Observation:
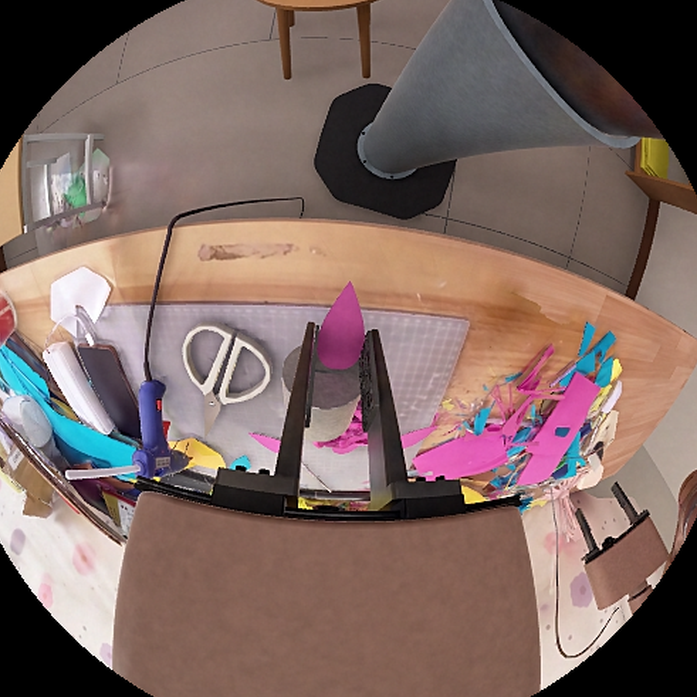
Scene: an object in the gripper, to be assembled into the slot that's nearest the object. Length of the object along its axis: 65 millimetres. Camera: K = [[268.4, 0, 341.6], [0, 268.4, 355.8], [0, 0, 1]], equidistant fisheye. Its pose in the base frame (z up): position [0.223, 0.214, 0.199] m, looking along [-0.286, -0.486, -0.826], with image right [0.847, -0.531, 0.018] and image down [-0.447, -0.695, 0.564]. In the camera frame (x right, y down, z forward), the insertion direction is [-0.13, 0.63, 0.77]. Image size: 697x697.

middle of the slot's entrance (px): [324, 371]
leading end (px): [336, 368]
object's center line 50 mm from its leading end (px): [346, 306]
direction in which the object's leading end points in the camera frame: [-0.11, 0.65, 0.75]
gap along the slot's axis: 3 mm
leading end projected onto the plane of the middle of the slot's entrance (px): [336, 371]
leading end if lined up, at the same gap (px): [324, 369]
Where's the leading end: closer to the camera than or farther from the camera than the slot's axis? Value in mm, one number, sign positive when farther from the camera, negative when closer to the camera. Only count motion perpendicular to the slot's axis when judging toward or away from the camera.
2
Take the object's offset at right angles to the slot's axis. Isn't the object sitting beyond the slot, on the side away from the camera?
Yes
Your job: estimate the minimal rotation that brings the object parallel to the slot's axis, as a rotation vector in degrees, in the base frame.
[2, -1, -1]
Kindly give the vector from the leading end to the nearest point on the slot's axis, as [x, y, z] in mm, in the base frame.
[-6.0, 4.5, 1.2]
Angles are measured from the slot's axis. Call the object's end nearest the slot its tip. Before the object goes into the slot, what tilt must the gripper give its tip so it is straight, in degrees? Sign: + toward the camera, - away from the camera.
-2°
